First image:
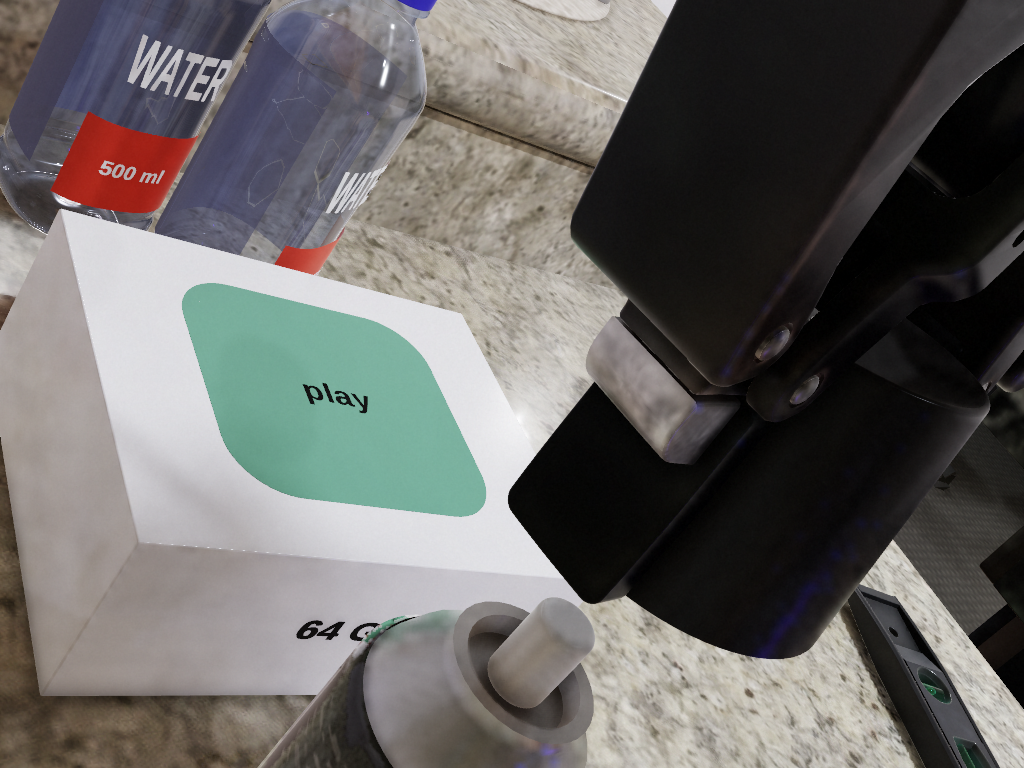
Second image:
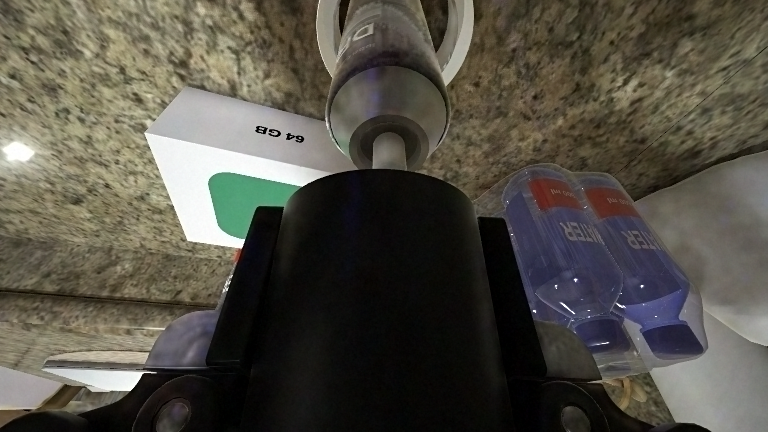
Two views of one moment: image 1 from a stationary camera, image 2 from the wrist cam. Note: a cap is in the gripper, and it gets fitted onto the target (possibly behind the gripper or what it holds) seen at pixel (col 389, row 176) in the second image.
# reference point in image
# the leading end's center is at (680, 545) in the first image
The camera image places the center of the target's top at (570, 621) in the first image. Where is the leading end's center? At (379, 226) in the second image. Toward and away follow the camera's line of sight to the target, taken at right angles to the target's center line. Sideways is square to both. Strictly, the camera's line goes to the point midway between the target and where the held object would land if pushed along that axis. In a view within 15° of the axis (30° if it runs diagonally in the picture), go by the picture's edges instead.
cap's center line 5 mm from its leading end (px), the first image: (696, 522)
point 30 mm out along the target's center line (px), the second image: (392, 251)
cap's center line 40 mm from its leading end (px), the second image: (378, 397)
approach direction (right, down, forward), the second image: [-0.01, -0.78, 0.63]
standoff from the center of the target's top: 24 mm
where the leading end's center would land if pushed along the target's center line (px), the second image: (380, 168)
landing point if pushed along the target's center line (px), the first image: (594, 635)

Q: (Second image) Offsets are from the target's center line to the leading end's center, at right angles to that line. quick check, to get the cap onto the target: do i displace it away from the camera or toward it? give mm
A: away from the camera, 4 mm

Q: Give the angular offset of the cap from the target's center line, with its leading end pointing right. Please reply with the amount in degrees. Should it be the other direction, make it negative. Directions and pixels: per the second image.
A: 1

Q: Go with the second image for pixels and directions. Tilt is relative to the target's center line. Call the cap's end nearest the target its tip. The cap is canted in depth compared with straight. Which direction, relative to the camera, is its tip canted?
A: Toward the camera

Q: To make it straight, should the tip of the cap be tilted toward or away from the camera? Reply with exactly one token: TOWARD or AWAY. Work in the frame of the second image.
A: AWAY

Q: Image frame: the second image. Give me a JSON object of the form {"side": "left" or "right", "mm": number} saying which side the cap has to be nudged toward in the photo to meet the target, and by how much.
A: {"side": "right", "mm": 3}

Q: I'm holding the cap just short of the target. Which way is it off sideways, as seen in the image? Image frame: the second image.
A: Left.

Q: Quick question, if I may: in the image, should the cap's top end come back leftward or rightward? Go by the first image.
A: It should come back 9° rightward.

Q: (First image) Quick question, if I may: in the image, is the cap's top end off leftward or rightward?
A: It is off 9° leftward.
